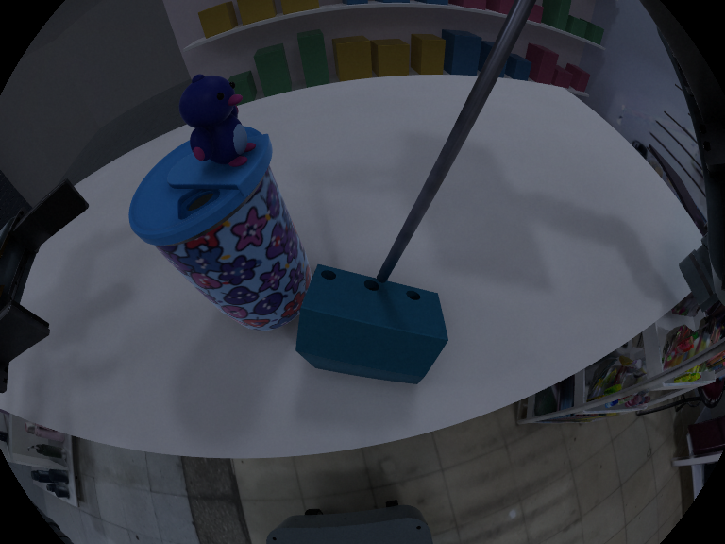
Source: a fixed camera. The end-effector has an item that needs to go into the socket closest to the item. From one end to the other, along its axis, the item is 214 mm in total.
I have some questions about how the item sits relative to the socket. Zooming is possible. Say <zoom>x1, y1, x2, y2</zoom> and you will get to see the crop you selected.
<zoom>340, 220, 440, 320</zoom>
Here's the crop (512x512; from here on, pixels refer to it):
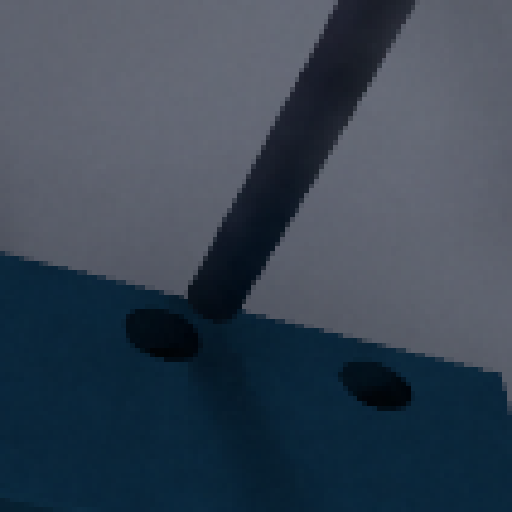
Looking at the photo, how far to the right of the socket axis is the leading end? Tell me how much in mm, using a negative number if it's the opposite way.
4.0
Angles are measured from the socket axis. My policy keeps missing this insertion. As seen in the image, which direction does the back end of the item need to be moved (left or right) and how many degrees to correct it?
Left, 7 degrees
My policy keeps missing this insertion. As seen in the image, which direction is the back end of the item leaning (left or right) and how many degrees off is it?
Right, 7 degrees
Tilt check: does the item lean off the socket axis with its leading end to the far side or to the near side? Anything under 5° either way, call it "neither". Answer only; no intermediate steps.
far side
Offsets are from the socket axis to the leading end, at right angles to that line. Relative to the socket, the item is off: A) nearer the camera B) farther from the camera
B
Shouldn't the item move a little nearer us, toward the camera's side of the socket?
Yes
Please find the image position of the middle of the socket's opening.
[162, 334]
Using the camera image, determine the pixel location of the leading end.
[213, 300]
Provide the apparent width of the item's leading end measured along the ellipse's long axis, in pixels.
55 px
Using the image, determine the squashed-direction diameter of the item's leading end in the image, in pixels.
43 px
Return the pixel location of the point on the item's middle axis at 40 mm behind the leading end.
[359, 48]
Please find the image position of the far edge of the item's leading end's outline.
[221, 279]
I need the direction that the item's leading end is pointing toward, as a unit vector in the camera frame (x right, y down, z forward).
[-0.27, 0.56, 0.78]
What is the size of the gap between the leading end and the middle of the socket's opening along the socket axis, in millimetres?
5.1 mm
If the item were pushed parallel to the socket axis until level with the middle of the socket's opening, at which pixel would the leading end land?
[200, 337]
